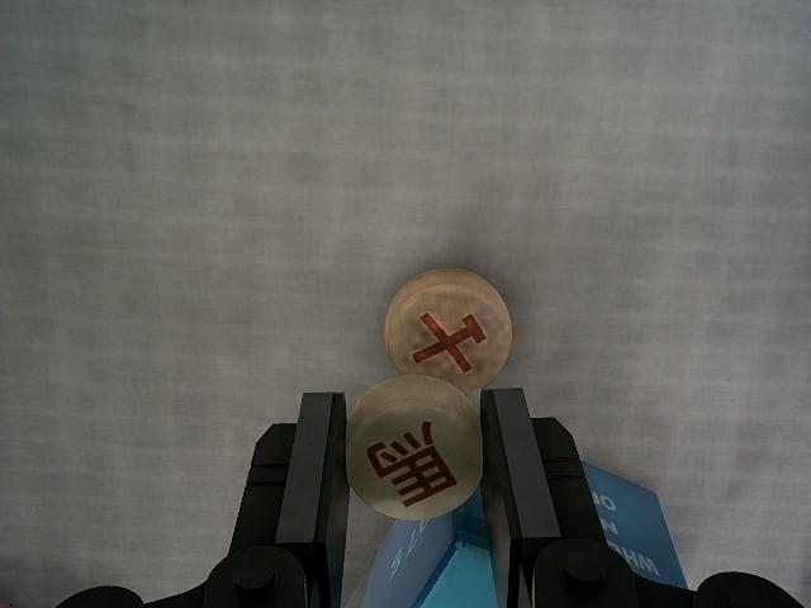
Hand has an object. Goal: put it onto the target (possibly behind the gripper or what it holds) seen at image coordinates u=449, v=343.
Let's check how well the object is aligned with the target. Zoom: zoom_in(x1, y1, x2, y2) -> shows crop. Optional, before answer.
zoom_in(240, 258, 590, 608)
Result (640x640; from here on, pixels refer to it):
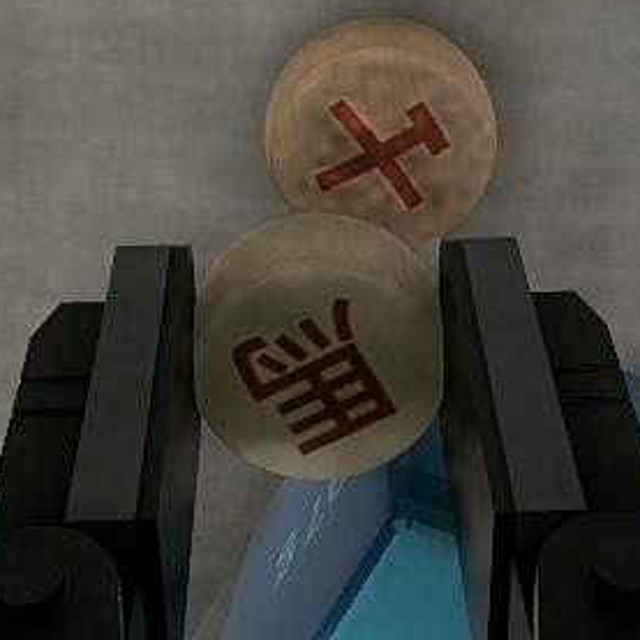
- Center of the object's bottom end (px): [317, 317]
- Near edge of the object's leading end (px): [307, 208]
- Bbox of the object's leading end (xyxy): [195, 208, 439, 419]
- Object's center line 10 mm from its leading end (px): [319, 374]
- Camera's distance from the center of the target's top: 16.2 cm
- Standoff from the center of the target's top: 15.8 mm
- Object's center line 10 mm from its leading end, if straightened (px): [318, 374]
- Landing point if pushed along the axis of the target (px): [315, 240]
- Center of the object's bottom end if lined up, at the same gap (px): [391, 226]
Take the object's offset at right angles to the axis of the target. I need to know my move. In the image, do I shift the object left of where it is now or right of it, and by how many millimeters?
Right of it, 7.9 mm
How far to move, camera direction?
9.6 mm toward the camera.
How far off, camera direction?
9.6 mm too far from the camera.
